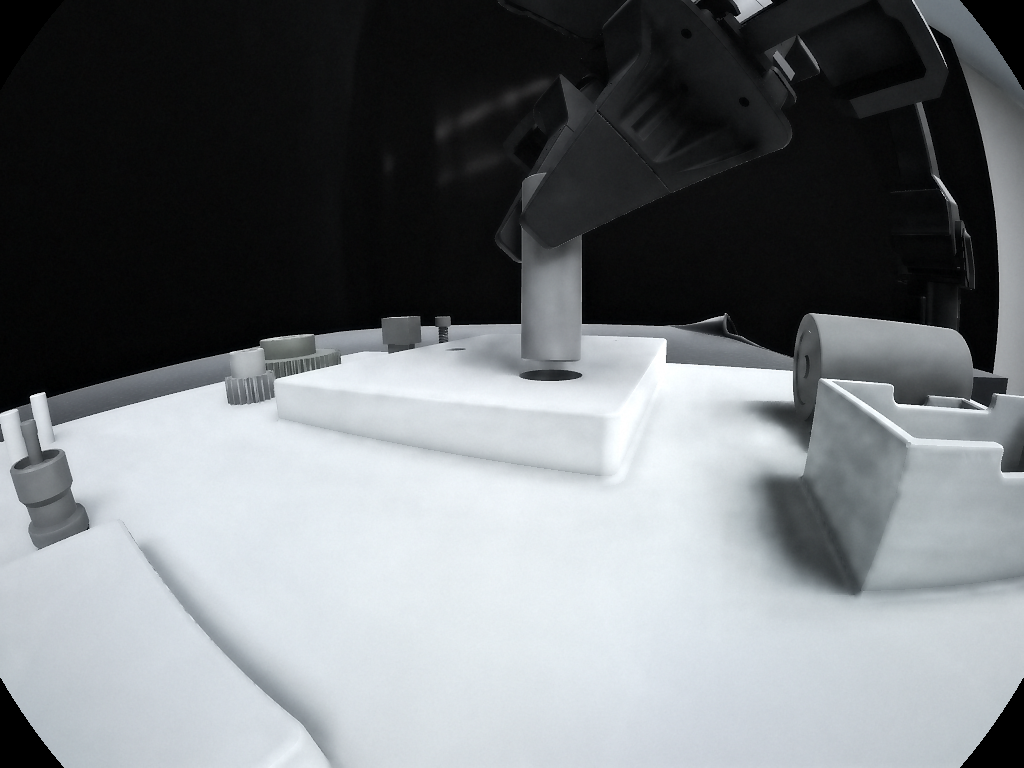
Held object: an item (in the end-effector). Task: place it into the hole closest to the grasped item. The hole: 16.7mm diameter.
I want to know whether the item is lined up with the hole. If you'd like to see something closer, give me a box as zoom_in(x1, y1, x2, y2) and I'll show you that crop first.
zoom_in(420, 210, 620, 410)
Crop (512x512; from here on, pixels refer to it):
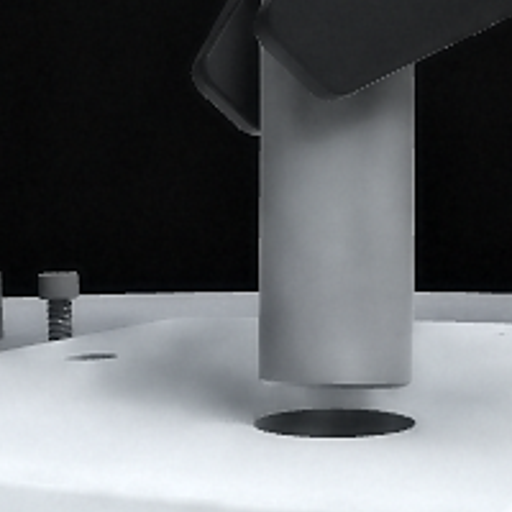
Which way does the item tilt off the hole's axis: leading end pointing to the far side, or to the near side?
near side
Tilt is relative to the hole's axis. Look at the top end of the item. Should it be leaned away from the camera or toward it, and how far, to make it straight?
Toward the camera, 5 degrees
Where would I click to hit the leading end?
(335, 384)
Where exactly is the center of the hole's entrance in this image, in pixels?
(334, 421)
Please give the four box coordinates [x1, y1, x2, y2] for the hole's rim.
[253, 407, 414, 437]
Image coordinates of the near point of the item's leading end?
(335, 389)
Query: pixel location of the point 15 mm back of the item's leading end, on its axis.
(337, 240)
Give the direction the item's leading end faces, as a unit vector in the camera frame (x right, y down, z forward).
[-0.01, 0.99, 0.12]
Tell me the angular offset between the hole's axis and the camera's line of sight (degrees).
79
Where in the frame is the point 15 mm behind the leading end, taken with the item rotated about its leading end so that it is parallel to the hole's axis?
(333, 239)
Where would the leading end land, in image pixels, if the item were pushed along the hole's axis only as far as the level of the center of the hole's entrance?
(335, 421)
